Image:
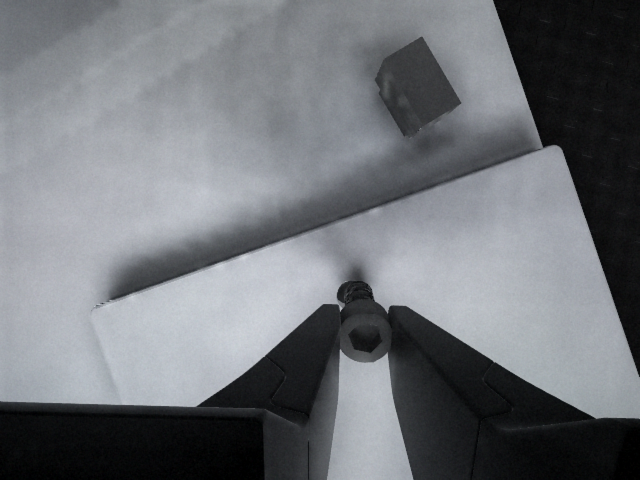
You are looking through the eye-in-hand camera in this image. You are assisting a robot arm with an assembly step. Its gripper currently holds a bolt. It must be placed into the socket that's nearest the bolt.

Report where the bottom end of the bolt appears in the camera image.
(358, 293)
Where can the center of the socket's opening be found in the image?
(352, 295)
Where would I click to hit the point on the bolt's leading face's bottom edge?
(357, 307)
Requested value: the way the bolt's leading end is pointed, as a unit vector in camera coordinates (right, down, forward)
[0.03, -0.23, 0.97]
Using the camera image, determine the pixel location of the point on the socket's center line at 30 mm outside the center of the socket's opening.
(365, 313)
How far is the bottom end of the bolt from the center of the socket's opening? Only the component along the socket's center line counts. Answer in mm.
Hard to tell from nearly end-on: about 1 to 15 mm. A side view would help.
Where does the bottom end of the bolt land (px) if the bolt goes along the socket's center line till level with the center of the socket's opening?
(356, 291)
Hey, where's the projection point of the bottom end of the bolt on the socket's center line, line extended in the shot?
(353, 297)
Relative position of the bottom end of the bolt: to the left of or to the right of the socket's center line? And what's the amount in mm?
Right, 1 mm
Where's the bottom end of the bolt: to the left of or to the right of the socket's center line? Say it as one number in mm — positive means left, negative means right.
-1
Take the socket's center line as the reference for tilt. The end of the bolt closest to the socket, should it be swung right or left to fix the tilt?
It should be swung left.
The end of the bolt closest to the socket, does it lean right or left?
It leans right.
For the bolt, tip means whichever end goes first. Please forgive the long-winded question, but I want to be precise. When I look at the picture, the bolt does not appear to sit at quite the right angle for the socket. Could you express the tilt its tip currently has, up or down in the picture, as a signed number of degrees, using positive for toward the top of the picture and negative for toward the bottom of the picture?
+13°
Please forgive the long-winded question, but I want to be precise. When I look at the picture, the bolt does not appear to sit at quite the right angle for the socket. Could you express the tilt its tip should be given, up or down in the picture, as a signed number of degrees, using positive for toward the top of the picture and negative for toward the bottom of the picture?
-13°
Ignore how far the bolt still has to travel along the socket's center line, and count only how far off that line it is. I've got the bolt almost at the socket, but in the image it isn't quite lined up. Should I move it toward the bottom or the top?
bottom
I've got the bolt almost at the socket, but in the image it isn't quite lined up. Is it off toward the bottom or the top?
top
